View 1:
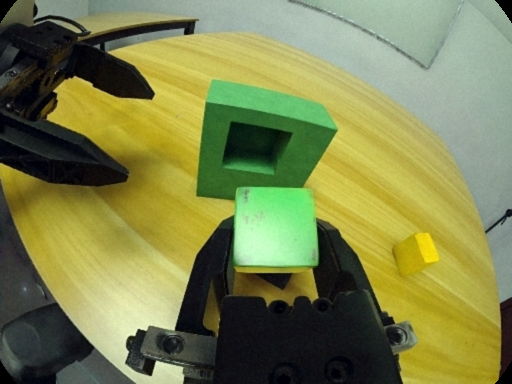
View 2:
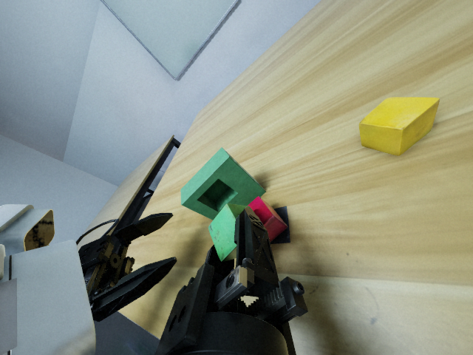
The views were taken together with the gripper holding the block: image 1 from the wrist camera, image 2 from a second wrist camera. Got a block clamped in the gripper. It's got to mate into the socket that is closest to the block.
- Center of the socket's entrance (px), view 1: (255, 150)
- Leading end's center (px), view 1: (271, 202)
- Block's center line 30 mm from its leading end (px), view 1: (272, 253)
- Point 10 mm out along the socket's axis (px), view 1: (256, 159)
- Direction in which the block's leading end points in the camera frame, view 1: [0.02, -0.90, 0.43]
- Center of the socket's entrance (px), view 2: (218, 196)
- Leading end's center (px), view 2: (229, 216)
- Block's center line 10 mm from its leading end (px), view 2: (233, 223)
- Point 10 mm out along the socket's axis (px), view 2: (219, 200)
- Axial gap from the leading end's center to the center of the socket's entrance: 48.0 mm
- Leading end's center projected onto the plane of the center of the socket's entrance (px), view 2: (219, 192)
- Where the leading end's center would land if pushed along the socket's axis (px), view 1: (264, 148)

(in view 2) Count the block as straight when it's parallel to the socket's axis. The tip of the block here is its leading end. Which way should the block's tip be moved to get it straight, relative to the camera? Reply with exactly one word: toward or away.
away

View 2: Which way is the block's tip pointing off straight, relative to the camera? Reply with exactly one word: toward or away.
toward

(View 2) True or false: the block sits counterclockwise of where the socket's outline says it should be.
True.

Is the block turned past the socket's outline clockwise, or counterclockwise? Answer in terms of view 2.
counterclockwise

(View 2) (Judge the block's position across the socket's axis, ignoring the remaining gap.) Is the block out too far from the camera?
No

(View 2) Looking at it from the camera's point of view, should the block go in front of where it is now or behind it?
behind

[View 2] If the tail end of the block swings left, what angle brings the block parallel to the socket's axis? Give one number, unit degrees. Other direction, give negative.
5

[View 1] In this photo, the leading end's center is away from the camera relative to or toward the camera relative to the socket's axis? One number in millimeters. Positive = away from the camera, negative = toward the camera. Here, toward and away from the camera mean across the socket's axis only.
-0.8
